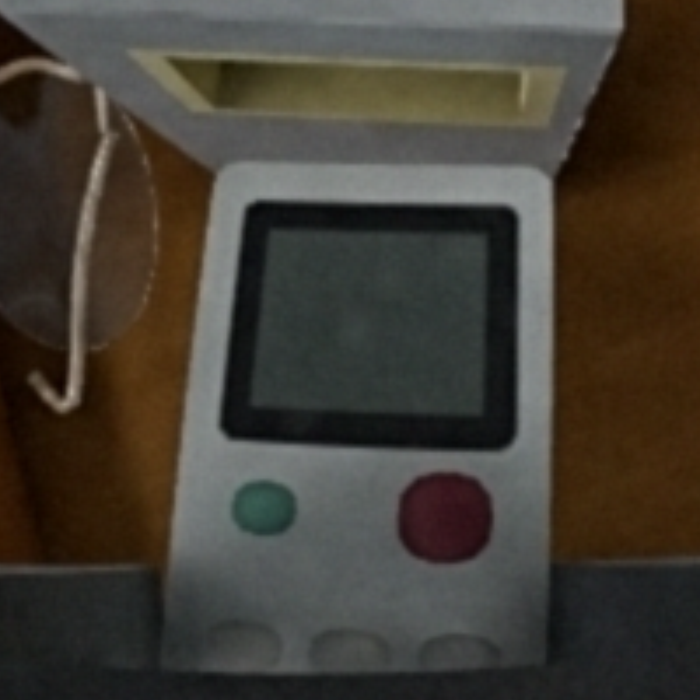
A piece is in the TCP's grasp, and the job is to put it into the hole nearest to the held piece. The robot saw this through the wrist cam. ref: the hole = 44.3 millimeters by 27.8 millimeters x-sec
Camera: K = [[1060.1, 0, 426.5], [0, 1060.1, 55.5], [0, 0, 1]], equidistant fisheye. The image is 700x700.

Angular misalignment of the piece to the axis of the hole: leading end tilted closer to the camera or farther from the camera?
Farther

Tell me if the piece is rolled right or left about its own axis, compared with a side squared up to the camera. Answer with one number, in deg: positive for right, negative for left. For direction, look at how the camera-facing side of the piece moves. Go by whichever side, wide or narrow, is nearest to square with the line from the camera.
-6.4

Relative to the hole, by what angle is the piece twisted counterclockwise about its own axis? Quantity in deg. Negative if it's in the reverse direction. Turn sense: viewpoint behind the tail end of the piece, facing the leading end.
+1.5

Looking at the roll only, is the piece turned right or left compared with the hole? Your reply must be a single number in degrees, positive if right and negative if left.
-1.5

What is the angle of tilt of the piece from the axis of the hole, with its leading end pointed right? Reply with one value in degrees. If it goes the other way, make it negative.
+0.5

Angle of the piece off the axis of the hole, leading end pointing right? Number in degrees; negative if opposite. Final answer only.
+0.5

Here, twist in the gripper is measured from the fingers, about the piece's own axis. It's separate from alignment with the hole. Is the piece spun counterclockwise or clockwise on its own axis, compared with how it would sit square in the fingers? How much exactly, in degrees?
Counterclockwise, 7.5 degrees

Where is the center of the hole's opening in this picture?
(354, 92)

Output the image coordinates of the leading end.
(390, 206)

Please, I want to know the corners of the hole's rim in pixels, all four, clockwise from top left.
(161, 56), (529, 72), (520, 123), (214, 109)

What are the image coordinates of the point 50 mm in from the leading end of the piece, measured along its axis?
(365, 604)

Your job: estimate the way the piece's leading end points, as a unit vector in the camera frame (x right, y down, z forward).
[0.04, -0.84, 0.54]

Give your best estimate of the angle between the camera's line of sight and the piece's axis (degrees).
65.8 degrees

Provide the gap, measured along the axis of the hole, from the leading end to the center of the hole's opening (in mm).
14.5 mm

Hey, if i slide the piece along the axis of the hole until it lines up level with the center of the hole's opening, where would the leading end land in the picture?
(396, 96)

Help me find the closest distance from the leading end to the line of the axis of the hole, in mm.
5.6 mm
